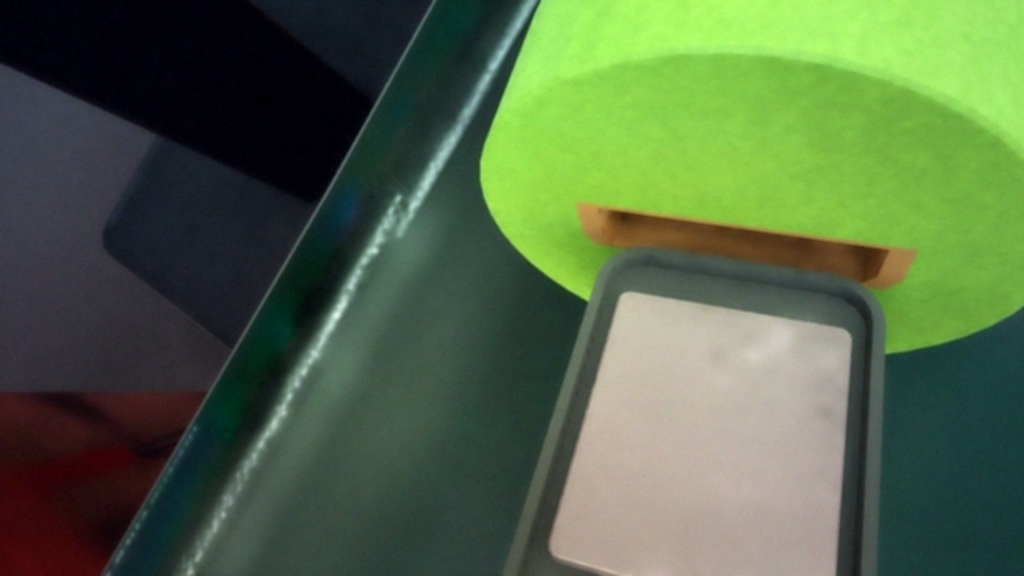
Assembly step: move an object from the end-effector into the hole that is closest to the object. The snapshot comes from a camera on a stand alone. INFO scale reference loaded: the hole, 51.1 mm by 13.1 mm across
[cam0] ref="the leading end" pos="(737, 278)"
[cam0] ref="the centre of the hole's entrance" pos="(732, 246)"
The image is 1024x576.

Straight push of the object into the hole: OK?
No. Tilt the object's tail end 10.0° away from the camera, pivoting on its leading end. Shift the object 2.0 mm left and 5.0 mm toward the camera. Then push it straight in.

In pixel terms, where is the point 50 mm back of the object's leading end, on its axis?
(691, 530)

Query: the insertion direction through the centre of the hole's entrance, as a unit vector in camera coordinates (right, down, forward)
[0.29, -0.87, 0.39]

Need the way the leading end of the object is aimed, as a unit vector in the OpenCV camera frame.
[0.31, -0.78, 0.54]

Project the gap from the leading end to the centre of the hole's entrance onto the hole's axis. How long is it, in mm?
3.9 mm

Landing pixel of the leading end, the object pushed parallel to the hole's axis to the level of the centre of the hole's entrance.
(740, 260)
